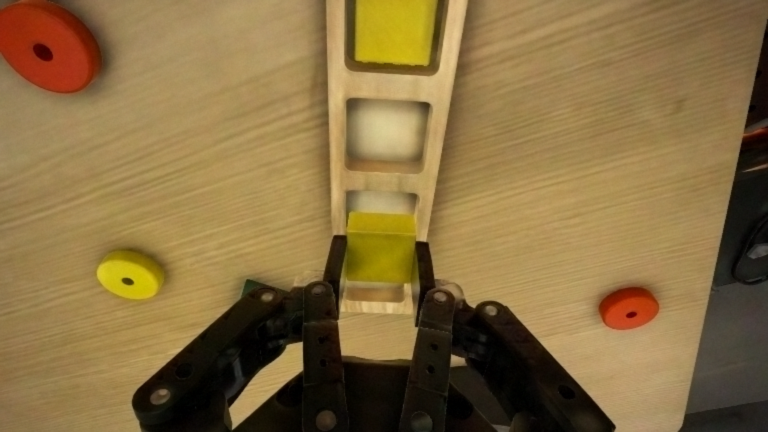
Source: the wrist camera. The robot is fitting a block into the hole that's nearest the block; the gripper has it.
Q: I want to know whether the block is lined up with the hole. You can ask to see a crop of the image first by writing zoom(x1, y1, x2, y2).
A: zoom(300, 160, 440, 300)
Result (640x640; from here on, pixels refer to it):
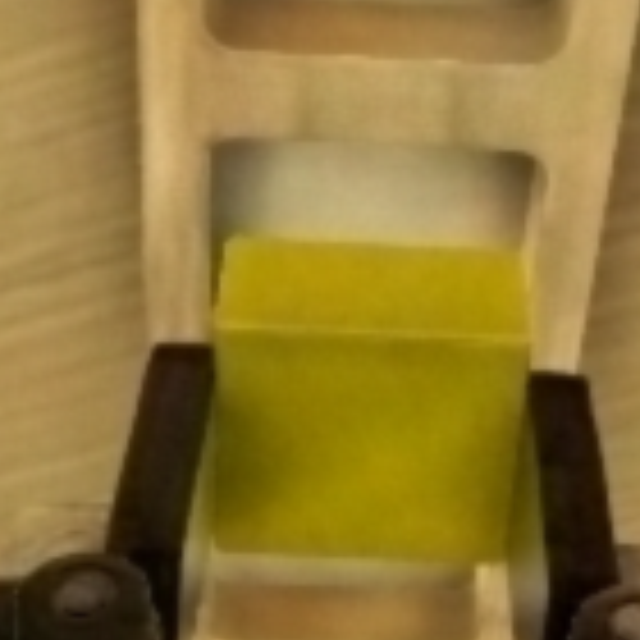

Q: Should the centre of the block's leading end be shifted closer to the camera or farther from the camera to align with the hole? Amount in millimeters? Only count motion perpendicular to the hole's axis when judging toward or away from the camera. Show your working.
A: Leading end at x=369, y=355, hole at x=368, y=276
Gap along the axis ≈ 19.5 mm
Pushed straight in, it lands at x=369, y=242
Its miss has a component of 33.6 px closer to the camera
Scale that way ≈ 6.43 px/mm
Offset = 33.6 / 6.43 = 5.2 mm
Answer: farther, 5.2 mm

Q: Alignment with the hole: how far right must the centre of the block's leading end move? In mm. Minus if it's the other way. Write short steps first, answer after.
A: Leading end at x=369, y=355, hole at x=368, y=276
Gap along the axis ≈ 19.5 mm
Pushed straight in, it lands at x=369, y=242
Its miss has a component of 1.2 px right
Scale that way ≈ 8.42 px/mm
Offset = 1.2 / 8.42 = 0.1 mm
Answer: -0.1

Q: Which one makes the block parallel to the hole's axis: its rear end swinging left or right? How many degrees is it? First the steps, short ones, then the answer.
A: Leading end at x=369, y=355
10 mm back along its center line: x=367, y=412
If it were straight, that would be at x=369, y=419
The difference has a component of 1.6 px left
At about 9.42 px/mm, that's 1.6 / 9.42 = 0.2 mm
Its rear end leans asin(0.2 / 10) = 1° that way, so its leading end points right
Answer: right, 1 deg

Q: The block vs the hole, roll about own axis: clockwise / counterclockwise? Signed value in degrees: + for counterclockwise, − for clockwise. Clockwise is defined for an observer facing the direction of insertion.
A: 1

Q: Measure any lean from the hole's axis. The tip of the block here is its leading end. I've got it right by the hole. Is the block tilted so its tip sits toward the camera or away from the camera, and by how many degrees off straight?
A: Tip away from the camera, 6°

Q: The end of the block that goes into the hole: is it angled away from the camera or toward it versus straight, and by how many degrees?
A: Away from the camera, 6°
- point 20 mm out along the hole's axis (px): x=368, y=392
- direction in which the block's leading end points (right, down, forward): [0.01, -0.57, 0.82]
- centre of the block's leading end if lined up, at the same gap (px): x=368, y=389
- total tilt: 6 deg
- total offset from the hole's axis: 5.2 mm
